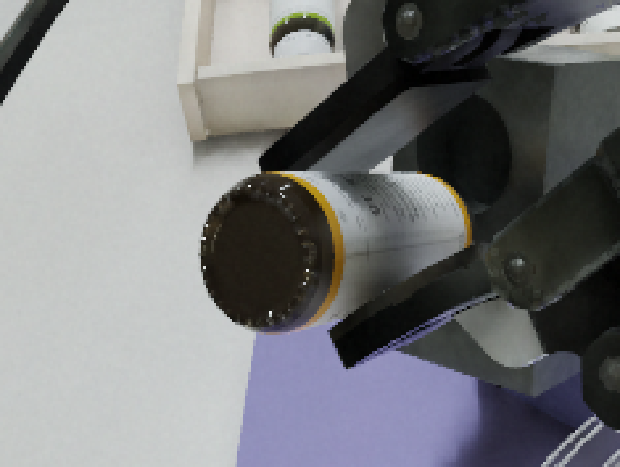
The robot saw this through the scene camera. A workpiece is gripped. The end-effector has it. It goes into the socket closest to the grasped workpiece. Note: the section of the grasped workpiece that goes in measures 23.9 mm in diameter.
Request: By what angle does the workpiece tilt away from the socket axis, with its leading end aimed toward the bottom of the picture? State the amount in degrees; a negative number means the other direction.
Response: +5

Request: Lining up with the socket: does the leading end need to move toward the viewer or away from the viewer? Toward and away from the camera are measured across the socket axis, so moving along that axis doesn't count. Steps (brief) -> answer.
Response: Leading end at (436, 232), socket at (462, 153)
Gap along the axis ≈ 11.2 mm
Pushed straight in, it lands at (469, 222)
Its miss has a component of 7.7 px away from the viewer
Scale that way ≈ 3.53 px/mm
Offset = 7.7 / 3.53 = 2.2 mm
Answer: toward

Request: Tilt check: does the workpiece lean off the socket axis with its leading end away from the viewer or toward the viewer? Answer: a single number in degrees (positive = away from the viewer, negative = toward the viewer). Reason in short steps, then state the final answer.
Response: Leading end at (436, 232)
50 mm back along its center line: (318, 247)
If it were straight, that would be at (256, 288)
The difference has a component of 58.3 px toward the viewer
At about 3.69 px/mm, that's 58.3 / 3.69 = 15.8 mm
Its back end leans asin(15.8 / 50) = 18° that way, so its leading end points away from the viewer
Answer: +18
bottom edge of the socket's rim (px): (475, 213)
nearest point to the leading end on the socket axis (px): (428, 159)
